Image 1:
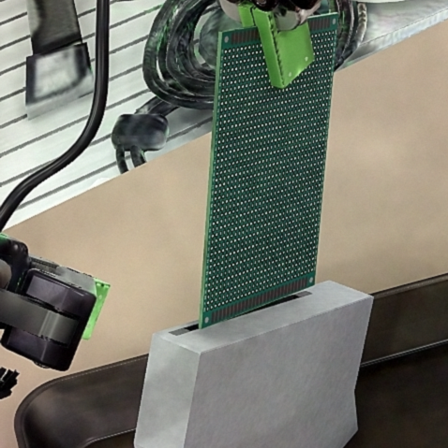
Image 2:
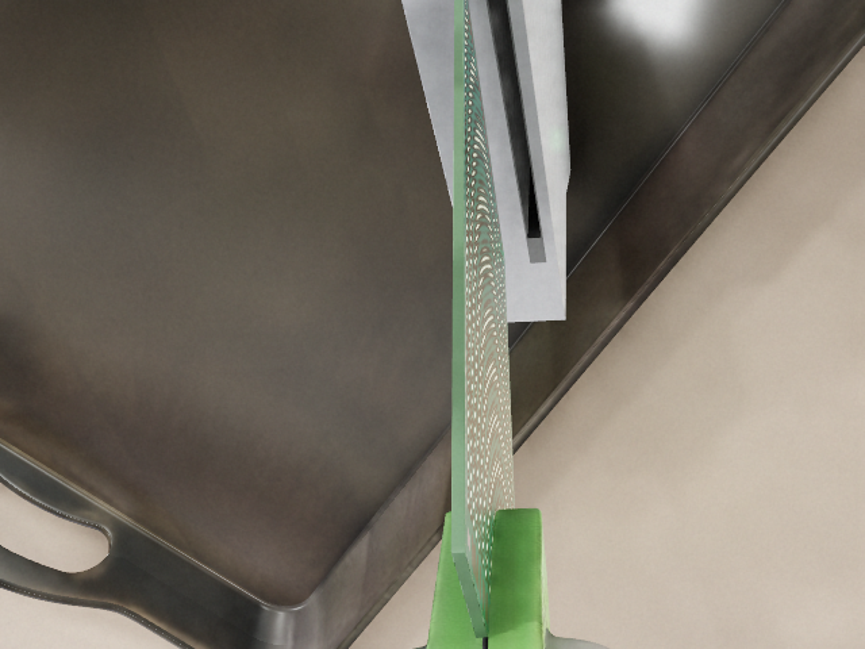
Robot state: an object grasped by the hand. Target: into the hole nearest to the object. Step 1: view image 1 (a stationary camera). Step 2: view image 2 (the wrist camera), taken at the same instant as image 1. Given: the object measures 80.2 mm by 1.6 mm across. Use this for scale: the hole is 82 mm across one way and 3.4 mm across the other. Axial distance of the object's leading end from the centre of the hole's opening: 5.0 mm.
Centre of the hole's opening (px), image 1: (245, 311)
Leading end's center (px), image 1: (259, 306)
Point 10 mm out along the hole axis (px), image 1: (249, 289)
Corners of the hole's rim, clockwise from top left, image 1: (183, 328), (294, 294), (300, 296), (190, 330)
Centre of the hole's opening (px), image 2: (515, 115)
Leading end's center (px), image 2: (483, 131)
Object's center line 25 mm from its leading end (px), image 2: (485, 212)
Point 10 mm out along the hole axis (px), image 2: (513, 148)
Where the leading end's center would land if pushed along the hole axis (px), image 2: (484, 115)
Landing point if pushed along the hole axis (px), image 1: (256, 317)

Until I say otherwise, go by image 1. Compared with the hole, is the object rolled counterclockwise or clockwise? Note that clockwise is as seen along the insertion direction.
Clockwise

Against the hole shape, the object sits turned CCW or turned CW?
CW

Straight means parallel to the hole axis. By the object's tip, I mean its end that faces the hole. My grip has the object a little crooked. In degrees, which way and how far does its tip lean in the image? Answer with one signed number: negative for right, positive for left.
-6°

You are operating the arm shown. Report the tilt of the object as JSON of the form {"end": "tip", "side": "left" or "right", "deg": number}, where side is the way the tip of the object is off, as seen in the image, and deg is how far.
{"end": "tip", "side": "right", "deg": 6}

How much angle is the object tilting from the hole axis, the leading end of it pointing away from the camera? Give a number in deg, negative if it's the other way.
+1

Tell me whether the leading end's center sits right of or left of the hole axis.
Right

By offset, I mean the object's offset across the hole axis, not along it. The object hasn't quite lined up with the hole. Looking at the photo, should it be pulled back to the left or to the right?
It should be pulled back to the left.

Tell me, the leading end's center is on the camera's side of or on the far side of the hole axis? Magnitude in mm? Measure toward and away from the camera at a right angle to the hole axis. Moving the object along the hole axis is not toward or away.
4.1 mm to the camera's side

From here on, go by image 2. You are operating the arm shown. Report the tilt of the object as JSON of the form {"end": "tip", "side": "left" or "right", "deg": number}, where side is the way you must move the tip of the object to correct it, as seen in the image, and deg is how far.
{"end": "tip", "side": "right", "deg": 4}

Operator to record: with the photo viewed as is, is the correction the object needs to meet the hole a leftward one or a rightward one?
Rightward

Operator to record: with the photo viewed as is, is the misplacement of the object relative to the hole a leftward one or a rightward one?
Leftward

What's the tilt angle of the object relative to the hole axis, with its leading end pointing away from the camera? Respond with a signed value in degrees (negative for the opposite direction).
+5

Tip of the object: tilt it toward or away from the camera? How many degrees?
Toward, 5°
